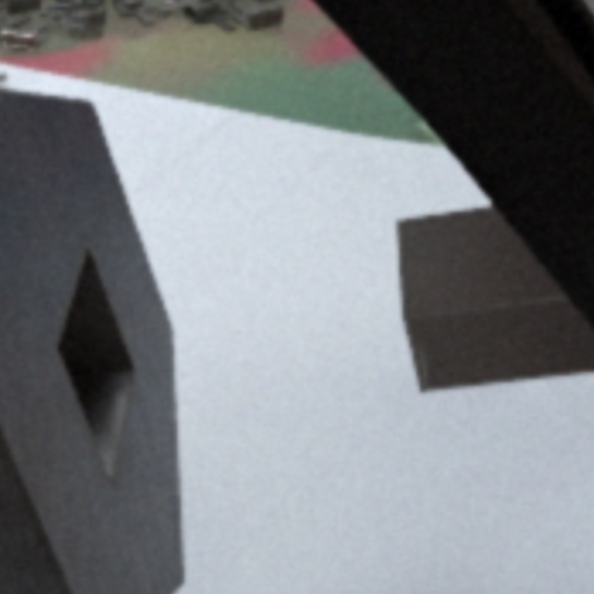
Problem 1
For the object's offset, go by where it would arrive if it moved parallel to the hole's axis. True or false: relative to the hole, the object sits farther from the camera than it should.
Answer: True
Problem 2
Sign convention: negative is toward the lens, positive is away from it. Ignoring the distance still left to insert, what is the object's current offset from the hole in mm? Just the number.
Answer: 4.5
